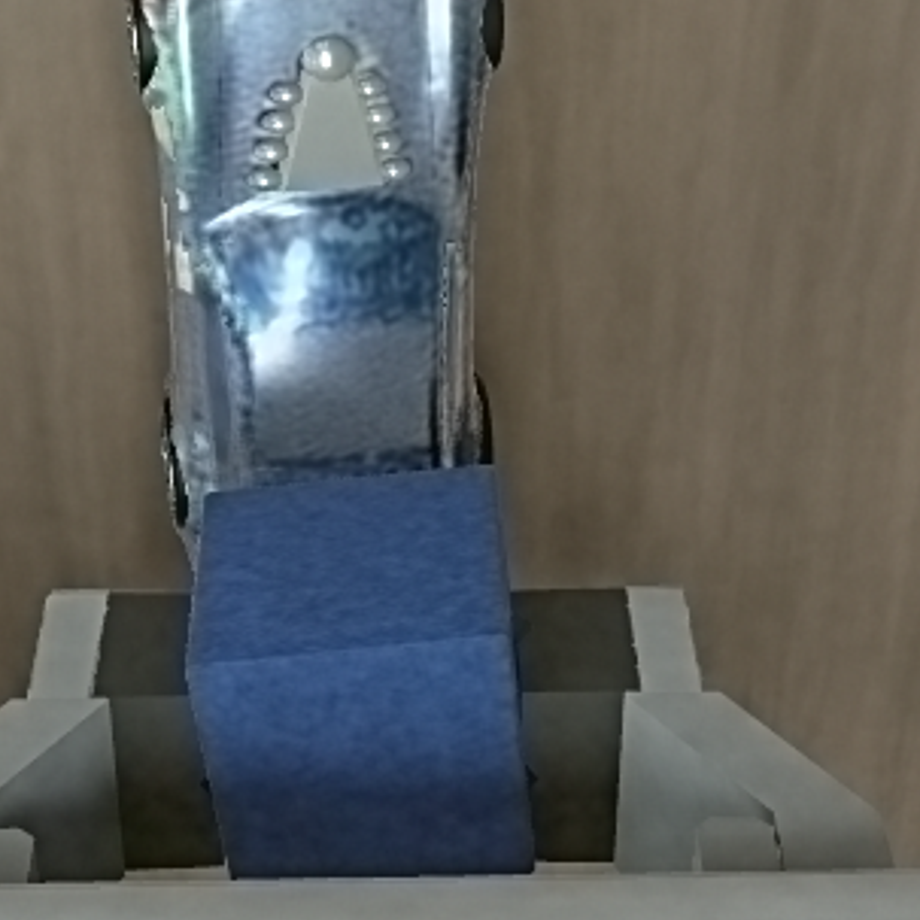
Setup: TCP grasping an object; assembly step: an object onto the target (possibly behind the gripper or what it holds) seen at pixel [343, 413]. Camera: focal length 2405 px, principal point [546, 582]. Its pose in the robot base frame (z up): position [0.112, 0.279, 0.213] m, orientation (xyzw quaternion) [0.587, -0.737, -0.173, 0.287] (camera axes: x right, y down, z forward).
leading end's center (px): [367, 593]
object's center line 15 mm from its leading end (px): [367, 700]
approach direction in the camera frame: [-0.22, -0.59, 0.78]
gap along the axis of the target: 26 mm
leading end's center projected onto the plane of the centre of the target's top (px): [323, 433]

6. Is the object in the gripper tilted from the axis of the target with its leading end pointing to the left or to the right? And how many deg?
9° right

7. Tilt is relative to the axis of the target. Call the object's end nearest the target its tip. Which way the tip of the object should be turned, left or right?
It should be turned to the left.

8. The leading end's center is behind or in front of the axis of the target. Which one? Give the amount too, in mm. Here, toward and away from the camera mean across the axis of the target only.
2 mm behind

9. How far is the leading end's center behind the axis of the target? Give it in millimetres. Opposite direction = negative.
2

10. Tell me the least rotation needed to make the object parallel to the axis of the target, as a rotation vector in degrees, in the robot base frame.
[9, -3, 0]

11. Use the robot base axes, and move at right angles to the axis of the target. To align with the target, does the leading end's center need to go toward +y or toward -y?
-y

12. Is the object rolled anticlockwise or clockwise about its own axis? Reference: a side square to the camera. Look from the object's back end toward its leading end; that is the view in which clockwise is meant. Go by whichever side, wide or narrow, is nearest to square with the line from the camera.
anticlockwise

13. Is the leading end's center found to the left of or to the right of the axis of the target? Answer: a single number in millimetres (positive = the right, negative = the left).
-2

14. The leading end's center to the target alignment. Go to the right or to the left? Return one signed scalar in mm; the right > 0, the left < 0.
2

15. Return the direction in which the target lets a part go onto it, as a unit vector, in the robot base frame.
[0.00, 0.00, -1.00]

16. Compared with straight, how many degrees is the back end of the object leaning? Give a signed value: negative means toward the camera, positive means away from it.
-3°

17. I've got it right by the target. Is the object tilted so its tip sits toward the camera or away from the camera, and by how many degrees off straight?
Tip away from the camera, 3°

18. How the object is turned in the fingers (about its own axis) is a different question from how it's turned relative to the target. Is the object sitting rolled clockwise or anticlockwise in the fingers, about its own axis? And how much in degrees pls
7° anticlockwise

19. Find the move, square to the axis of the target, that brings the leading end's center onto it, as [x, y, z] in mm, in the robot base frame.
[1.7, -2.3, 0.0]
